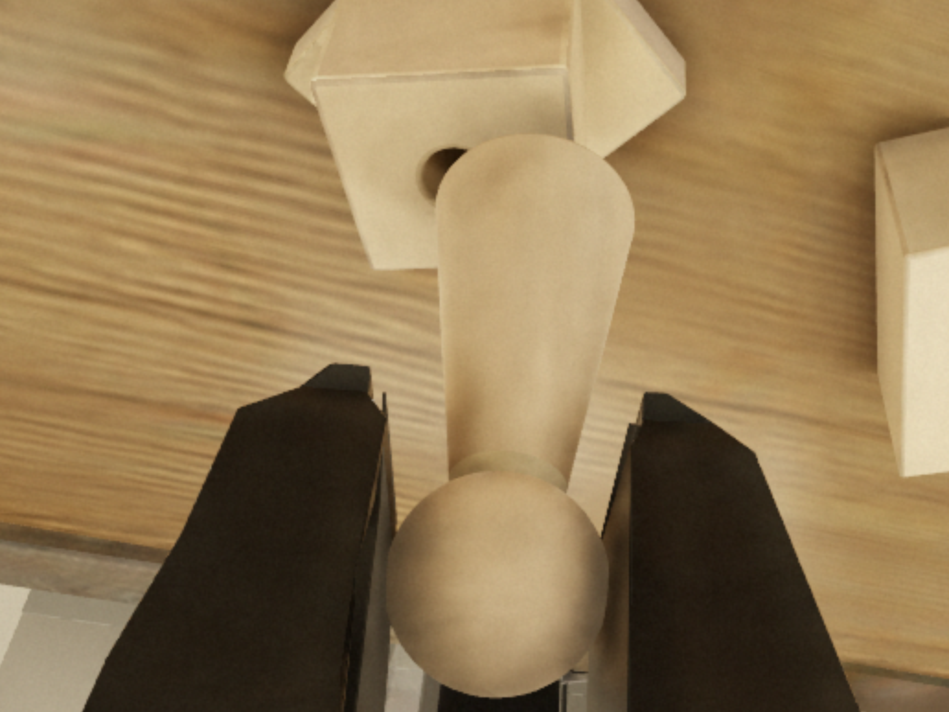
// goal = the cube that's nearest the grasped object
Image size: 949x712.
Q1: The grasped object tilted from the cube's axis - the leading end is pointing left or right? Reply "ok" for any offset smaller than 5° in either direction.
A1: ok
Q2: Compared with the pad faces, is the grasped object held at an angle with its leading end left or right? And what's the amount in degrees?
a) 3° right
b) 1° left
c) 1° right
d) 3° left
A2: a
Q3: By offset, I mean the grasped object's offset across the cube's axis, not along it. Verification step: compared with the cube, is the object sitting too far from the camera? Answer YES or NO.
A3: NO
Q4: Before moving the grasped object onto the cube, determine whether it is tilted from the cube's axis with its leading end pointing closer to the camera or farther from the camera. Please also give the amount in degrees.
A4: Closer, 1°
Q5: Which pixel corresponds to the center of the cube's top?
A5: (457, 181)
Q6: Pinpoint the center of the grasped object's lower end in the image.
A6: (535, 218)
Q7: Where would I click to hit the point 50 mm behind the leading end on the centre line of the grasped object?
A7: (497, 581)
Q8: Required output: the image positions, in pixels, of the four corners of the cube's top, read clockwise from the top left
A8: (304, 80), (568, 65), (583, 265), (369, 272)
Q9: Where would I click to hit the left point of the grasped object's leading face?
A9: (435, 202)
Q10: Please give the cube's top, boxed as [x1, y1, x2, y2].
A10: [304, 65, 583, 272]
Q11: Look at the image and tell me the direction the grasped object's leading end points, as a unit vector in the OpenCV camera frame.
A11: [0.05, -0.83, 0.55]
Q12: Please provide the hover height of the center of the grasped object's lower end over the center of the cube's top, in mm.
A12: 8.4 mm
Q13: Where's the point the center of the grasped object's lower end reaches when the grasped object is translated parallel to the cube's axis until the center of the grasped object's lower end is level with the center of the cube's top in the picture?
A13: (538, 176)
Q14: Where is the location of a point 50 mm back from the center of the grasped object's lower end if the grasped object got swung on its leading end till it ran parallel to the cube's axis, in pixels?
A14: (505, 577)
